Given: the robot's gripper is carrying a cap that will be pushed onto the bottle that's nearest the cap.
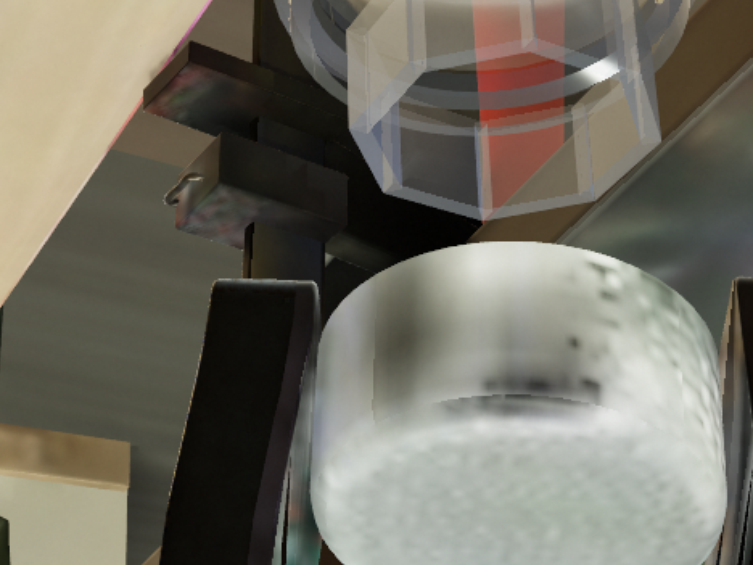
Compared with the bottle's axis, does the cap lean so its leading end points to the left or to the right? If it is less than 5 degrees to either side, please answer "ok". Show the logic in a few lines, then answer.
Leading end at [517, 374]
10 mm back along its center line: [515, 506]
If it were straight, that would be at [527, 517]
The difference has a component of 10.4 px to the left
At about 16.29 px/mm, that's 10.4 / 16.29 = 0.6 mm
Its tail end leans asin(0.6 / 10) = 3° that way, so its leading end points to the right
Final answer: ok

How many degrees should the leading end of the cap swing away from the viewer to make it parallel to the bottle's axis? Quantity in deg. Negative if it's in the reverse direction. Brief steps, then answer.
If it were straight, the cap would be seen about 62° from end-on
It's seen about 54° from end-on
Its tail end leans 62 - 54 = 8° toward the viewer, so its leading end points away from the viewer
Final answer: -8

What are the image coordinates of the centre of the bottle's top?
[506, 135]

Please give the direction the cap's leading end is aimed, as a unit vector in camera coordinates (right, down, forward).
[0.03, -0.82, 0.58]

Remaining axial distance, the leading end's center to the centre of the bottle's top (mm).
18.4 mm

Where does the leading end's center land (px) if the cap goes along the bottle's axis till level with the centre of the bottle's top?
[502, 136]

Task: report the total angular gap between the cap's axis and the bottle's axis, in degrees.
9 degrees
